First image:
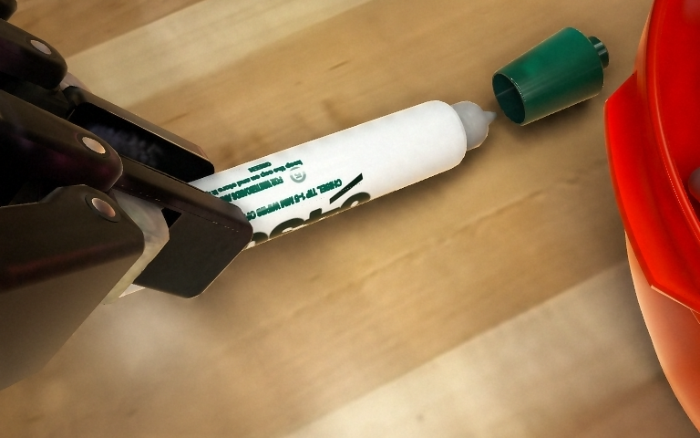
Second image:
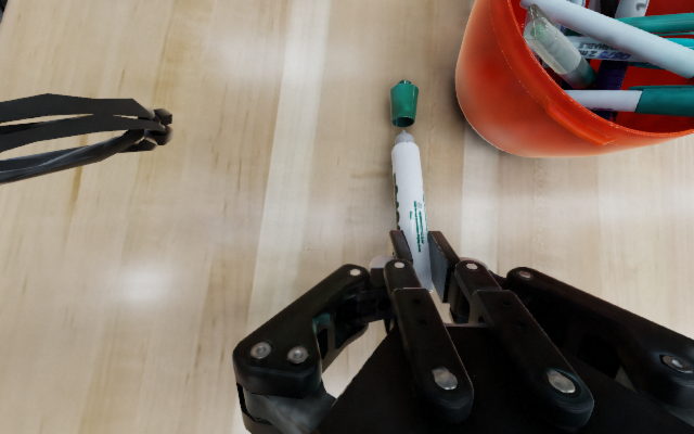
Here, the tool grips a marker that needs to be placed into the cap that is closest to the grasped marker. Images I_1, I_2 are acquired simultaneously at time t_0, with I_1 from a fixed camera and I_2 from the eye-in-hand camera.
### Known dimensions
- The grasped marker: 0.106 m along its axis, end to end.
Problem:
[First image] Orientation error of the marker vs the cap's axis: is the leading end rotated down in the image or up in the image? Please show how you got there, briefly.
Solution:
Leading end at (495, 114)
50 mm back along its center line: (323, 177)
If it were straight, that would be at (322, 205)
The difference has a component of 23.4 px up in the image
At about 4.25 px/mm, that's 23.4 / 4.25 = 5.5 mm
Its rear end leans asin(5.5 / 50) = 6° that way, so its leading end points down in the image
Answer: Down

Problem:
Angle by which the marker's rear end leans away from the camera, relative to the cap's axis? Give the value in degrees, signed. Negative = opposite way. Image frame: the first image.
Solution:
-13

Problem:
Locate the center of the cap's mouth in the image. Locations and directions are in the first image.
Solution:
(508, 98)

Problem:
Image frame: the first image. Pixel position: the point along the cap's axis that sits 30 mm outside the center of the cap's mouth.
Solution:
(406, 152)

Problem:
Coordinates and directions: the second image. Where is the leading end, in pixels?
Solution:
(403, 130)

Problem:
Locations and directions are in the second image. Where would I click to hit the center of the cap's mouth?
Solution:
(403, 122)

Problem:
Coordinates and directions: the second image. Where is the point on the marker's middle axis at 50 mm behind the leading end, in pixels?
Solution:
(409, 197)

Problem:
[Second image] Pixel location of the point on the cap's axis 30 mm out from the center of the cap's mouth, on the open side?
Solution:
(401, 165)

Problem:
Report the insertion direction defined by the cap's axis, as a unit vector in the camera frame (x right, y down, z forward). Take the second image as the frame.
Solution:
[0.06, -0.99, 0.15]

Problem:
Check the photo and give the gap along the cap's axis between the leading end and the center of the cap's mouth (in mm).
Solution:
4.5 mm

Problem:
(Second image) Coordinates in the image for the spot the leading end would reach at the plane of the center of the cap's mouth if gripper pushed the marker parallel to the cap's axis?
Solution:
(403, 123)

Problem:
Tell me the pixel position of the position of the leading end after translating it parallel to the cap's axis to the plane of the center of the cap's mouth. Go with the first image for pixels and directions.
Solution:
(510, 106)

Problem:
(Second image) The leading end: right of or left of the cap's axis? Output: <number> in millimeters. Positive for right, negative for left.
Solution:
0.3

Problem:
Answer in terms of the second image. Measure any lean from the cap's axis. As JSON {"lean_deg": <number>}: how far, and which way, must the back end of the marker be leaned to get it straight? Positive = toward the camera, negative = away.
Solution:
{"lean_deg": -14}

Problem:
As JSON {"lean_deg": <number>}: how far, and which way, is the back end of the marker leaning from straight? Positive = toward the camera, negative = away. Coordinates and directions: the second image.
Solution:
{"lean_deg": 14}
